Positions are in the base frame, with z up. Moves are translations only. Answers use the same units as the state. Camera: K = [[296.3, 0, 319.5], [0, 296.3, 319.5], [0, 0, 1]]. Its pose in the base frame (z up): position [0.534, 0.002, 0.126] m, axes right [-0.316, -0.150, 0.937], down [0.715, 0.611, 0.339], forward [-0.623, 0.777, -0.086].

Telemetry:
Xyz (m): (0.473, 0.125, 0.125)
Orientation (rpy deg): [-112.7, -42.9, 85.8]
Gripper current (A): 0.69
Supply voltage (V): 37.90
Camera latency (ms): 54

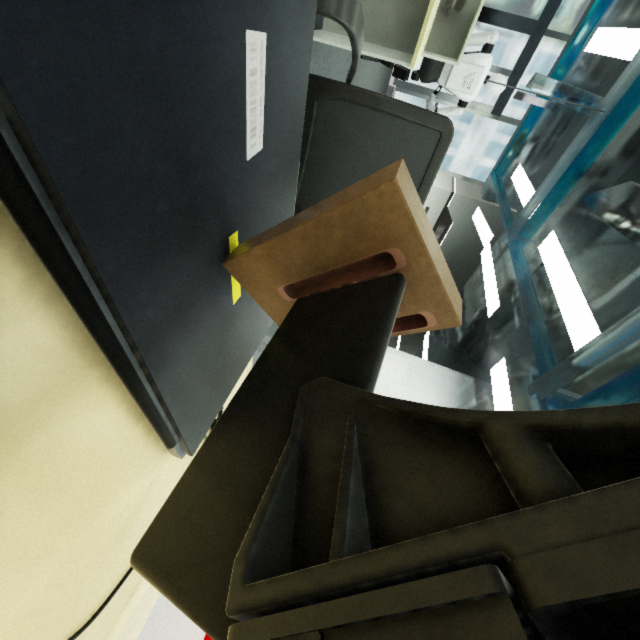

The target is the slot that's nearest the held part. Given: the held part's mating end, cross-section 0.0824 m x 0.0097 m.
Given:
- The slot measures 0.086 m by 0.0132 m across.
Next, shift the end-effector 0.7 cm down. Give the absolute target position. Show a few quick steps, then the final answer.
Now at (0.473, 0.125, 0.125)
Move by (0.000, 0.000, -0.007)
x: 0.473 + 0.000 = 0.473
y: 0.125 + 0.000 = 0.125
z: 0.125 - 0.007 = 0.118
=> (0.473, 0.125, 0.118)

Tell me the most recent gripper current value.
0.69 A

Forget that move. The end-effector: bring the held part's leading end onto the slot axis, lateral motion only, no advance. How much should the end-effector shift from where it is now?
(0.000, -0.003, -0.011)
